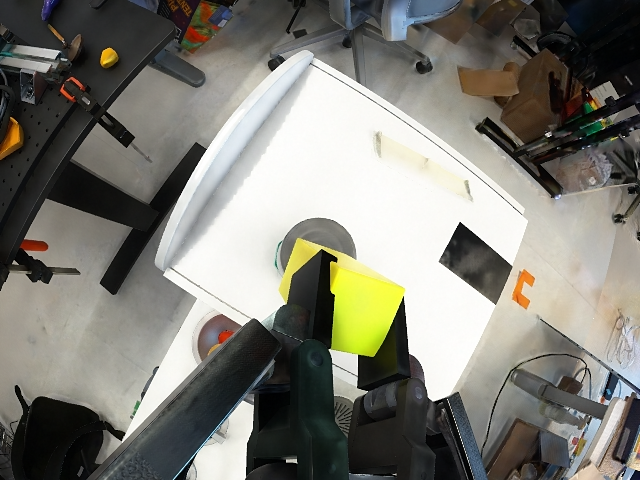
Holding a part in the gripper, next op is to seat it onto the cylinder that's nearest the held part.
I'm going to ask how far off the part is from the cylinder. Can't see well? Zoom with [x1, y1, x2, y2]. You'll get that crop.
[170, 140, 390, 360]
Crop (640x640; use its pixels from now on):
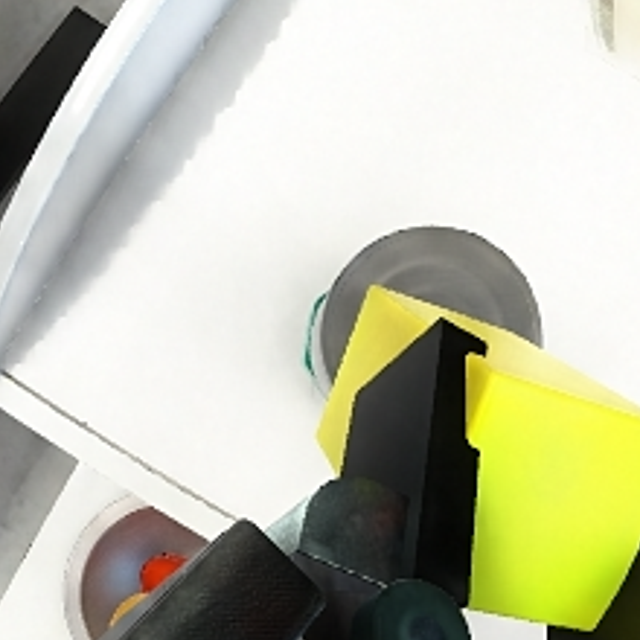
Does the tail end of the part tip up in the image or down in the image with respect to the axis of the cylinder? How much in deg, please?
down, 15°
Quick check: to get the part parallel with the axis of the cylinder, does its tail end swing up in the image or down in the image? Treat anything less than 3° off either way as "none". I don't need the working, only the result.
up
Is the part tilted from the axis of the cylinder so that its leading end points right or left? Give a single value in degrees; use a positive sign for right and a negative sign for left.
-8
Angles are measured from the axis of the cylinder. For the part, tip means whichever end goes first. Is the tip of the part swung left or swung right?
It's swung left.
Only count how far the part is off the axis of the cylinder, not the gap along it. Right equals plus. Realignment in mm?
4.2 mm
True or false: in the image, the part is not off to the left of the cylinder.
False
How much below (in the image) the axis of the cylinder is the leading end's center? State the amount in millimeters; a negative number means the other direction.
8.1
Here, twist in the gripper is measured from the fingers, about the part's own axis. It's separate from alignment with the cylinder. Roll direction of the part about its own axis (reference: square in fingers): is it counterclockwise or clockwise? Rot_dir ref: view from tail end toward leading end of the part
counterclockwise
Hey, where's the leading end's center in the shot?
[415, 384]
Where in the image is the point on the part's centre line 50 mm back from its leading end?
[521, 485]
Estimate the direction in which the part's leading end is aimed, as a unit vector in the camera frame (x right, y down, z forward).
[-0.30, -0.18, 0.94]
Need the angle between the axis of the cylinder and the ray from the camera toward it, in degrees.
9°
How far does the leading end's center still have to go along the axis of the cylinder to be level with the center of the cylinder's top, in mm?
Hard to tell when looking along the axis: probably 0 to 17 mm. A look from the side would help.
